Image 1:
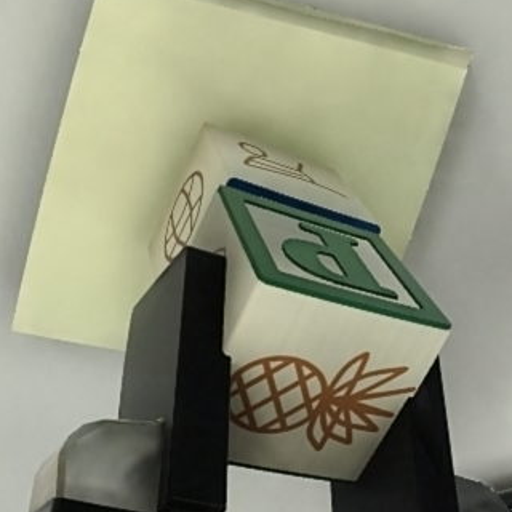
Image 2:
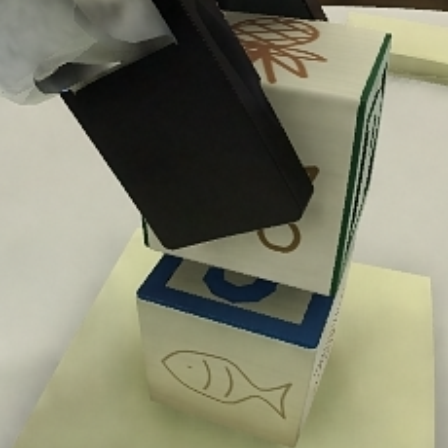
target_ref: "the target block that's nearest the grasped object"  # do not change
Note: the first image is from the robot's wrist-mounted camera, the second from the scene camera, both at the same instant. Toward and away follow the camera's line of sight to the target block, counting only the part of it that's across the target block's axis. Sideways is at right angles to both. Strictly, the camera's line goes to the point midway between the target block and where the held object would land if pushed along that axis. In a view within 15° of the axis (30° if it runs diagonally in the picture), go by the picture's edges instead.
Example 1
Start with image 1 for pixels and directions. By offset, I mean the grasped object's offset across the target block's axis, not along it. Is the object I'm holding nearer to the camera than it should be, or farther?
It's nearer than it should be.
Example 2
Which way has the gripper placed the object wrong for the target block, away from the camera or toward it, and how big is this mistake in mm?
Toward the camera, 3.1 mm.
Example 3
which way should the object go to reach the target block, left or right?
right
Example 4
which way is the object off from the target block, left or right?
left
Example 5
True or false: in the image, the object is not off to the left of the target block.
False
